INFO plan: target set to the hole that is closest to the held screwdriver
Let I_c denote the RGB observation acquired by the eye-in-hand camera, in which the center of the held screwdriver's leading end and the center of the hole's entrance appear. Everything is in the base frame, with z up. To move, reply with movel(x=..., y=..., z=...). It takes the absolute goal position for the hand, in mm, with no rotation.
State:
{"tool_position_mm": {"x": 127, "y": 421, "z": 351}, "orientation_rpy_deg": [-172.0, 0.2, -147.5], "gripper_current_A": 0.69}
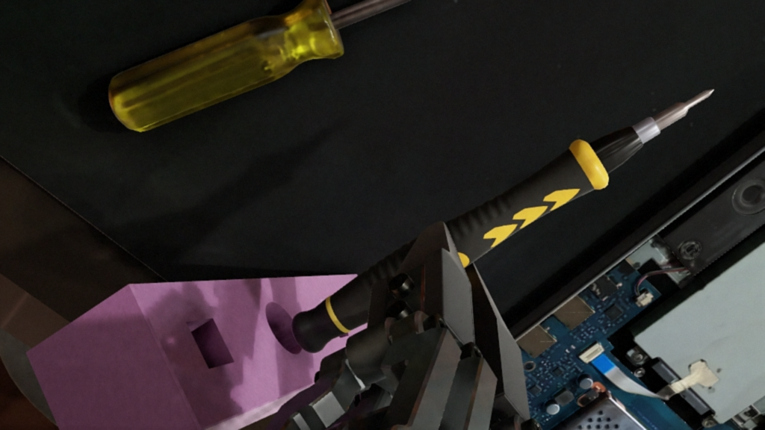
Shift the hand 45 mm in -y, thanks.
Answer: movel(x=127, y=376, z=351)
